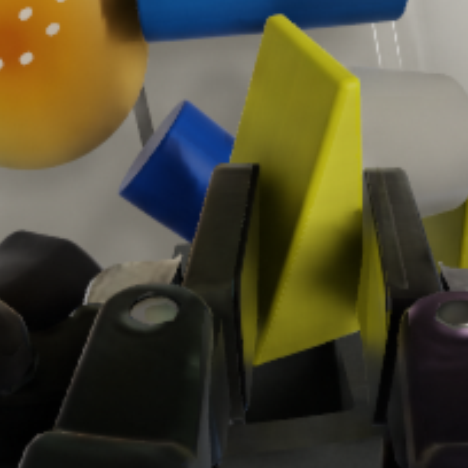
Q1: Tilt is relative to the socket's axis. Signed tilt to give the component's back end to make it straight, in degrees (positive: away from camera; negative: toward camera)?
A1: +16°
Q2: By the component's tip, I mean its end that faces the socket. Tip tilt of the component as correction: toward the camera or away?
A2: As correction, the tip should be tilted 16° toward the camera.
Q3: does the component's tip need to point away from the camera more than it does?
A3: no
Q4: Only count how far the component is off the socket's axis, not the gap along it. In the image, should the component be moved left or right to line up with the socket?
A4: Left
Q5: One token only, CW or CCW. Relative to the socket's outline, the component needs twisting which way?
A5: CW
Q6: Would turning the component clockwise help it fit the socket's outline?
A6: Yes.
